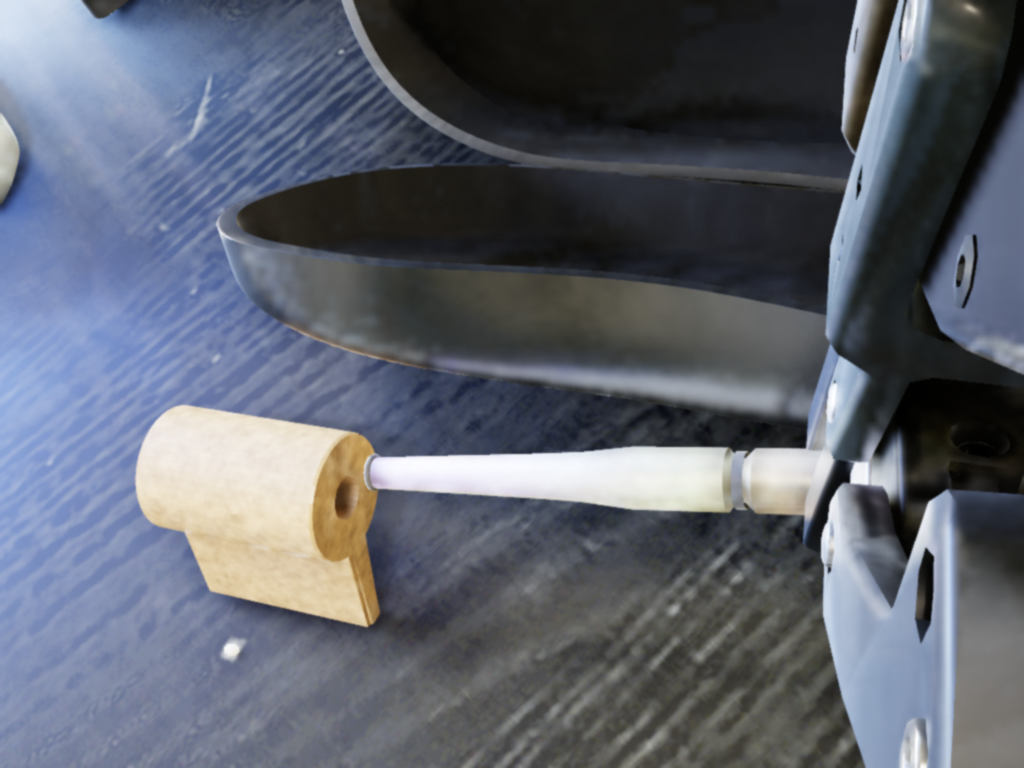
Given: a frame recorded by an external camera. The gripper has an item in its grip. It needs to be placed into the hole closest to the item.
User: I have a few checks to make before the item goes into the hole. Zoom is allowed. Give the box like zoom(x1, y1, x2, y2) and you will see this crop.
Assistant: zoom(170, 280, 550, 660)
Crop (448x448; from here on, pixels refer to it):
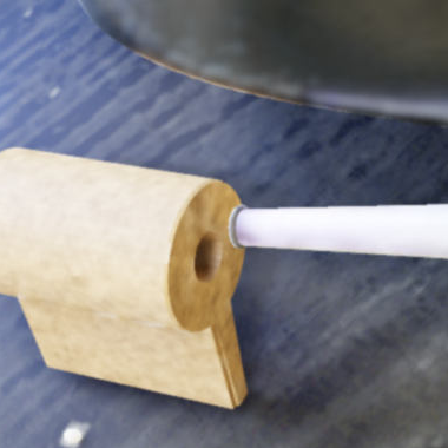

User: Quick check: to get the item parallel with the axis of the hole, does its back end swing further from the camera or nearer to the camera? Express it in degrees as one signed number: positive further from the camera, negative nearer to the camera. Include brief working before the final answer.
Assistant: Leading end at (238, 226)
20 mm back along its center line: (370, 230)
If it were straight, that would be at (369, 249)
The difference has a component of 1.2 px nearer to the camera
At about 2.85 px/mm, that's 1.2 / 2.85 = 0.4 mm
Its back end leans asin(0.4 / 20) = 1° that way, so its leading end points further from the camera
Answer: +1

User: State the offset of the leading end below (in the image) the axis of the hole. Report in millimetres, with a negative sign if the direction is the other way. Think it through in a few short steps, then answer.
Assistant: Leading end at (238, 226), hole at (208, 256)
Gap along the axis ≈ 10.0 mm
Pushed straight in, it lands at (176, 216)
Its miss has a component of 34.3 px toward the top of the picture
Scale that way ≈ 6.93 px/mm
Offset = 34.3 / 6.93 = 4.9 mm
Answer: -4.9

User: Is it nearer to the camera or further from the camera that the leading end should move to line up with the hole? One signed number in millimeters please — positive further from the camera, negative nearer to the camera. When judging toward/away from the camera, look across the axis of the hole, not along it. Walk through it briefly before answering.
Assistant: Leading end at (238, 226), hole at (208, 256)
Gap along the axis ≈ 10.0 mm
Pushed straight in, it lands at (176, 216)
Its miss has a component of 38.9 px nearer to the camera
Scale that way ≈ 3.4 px/mm
Offset = 38.9 / 3.4 = 11.4 mm
Answer: +11.4

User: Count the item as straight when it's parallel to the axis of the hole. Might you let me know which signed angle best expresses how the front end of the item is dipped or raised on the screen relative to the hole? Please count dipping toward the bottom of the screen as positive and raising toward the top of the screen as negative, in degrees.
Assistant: +7°

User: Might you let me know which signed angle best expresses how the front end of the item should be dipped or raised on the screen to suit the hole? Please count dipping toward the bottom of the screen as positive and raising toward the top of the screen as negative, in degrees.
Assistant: -7°
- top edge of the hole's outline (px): (213, 229)
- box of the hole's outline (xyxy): [194, 229, 222, 283]
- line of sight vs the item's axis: 61°
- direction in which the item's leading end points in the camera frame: [-0.93, 0.01, 0.37]
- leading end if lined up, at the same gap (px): (267, 267)
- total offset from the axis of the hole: 12.5 mm
